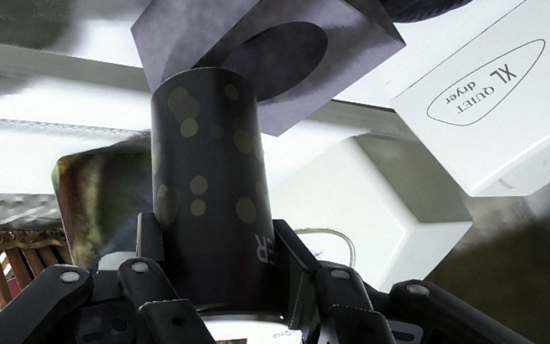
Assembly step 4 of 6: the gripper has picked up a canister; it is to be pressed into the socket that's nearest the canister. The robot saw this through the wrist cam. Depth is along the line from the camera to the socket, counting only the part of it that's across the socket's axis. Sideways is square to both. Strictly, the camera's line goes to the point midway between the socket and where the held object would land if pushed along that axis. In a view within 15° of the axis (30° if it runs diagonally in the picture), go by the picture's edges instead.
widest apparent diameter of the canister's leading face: 102 px
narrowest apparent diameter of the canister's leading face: 59 px
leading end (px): (201, 97)
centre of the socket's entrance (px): (270, 66)
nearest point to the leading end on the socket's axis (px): (276, 78)
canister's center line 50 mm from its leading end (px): (213, 217)
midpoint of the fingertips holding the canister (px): (208, 236)
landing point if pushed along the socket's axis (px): (197, 86)
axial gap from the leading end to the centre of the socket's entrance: 5.7 mm
